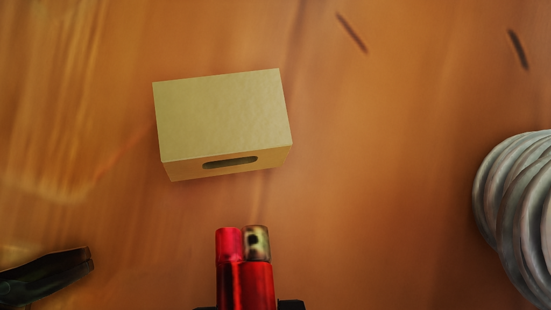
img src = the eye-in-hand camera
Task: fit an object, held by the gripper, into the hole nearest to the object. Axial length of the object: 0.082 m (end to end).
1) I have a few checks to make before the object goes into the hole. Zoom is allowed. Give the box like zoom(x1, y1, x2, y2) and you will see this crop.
zoom(100, 80, 330, 310)
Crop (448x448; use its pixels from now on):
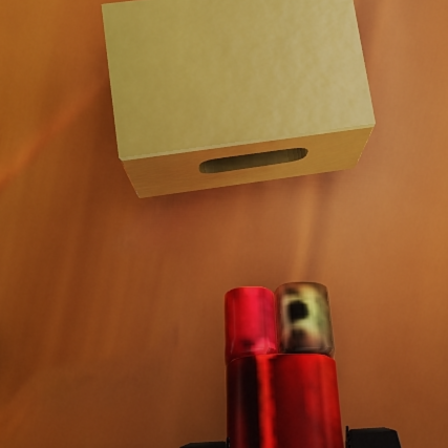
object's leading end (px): (276, 292)
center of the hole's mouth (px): (253, 160)
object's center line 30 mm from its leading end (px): (284, 432)
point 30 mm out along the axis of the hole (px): (274, 303)
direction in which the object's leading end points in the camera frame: [-0.09, -0.76, 0.65]
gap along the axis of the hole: 27.9 mm
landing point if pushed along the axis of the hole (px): (256, 160)
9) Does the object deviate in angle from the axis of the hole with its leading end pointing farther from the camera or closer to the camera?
farther
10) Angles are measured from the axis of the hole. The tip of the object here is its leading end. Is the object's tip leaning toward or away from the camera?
It's leaning away from the camera.
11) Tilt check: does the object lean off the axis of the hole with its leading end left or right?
right
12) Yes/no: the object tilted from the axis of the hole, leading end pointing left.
no
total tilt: 26 deg
